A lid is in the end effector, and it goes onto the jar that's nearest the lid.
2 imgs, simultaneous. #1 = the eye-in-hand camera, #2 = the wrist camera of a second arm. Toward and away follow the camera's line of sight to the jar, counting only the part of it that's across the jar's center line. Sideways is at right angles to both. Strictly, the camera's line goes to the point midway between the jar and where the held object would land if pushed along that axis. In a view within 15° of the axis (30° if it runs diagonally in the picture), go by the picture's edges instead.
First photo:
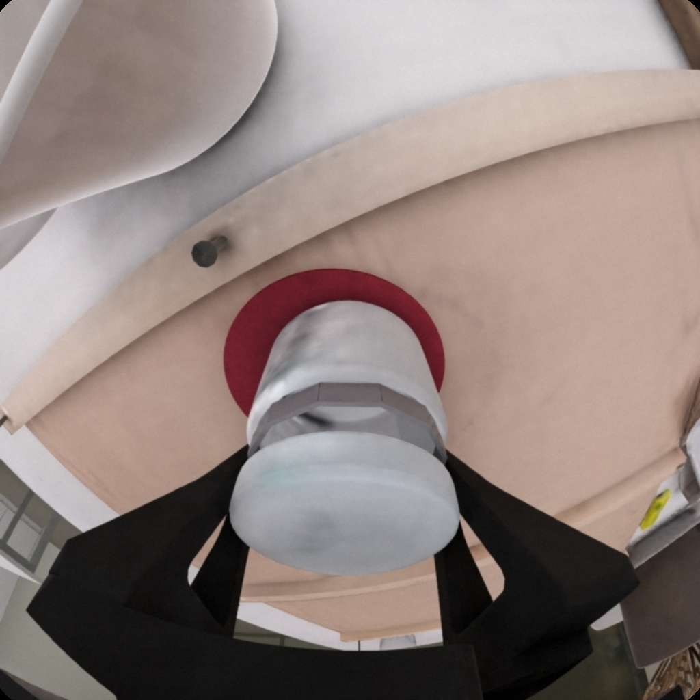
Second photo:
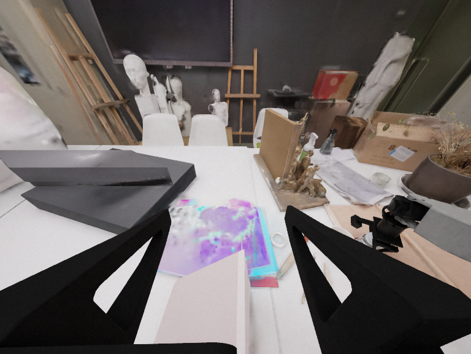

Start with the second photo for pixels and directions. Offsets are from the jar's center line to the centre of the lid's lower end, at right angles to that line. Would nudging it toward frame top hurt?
No
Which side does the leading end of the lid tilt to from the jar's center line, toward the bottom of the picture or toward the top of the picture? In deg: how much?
1° up
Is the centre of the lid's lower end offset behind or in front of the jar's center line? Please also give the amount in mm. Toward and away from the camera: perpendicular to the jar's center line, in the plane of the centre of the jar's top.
4.3 mm behind
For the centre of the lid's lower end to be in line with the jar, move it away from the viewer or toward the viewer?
Toward
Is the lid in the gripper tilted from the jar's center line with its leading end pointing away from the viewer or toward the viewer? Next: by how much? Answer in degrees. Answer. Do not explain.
1° away
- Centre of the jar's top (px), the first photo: (347, 475)
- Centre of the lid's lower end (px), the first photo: (344, 505)
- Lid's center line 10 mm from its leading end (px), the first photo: (343, 536)
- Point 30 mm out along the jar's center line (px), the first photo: (348, 579)
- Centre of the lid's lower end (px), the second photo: (374, 240)
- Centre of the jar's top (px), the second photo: (371, 240)
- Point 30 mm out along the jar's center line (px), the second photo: (376, 236)
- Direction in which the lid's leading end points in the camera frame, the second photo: [-0.01, 0.75, 0.66]
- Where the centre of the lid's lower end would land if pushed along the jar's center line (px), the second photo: (373, 241)
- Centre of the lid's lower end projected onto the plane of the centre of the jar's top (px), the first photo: (344, 491)
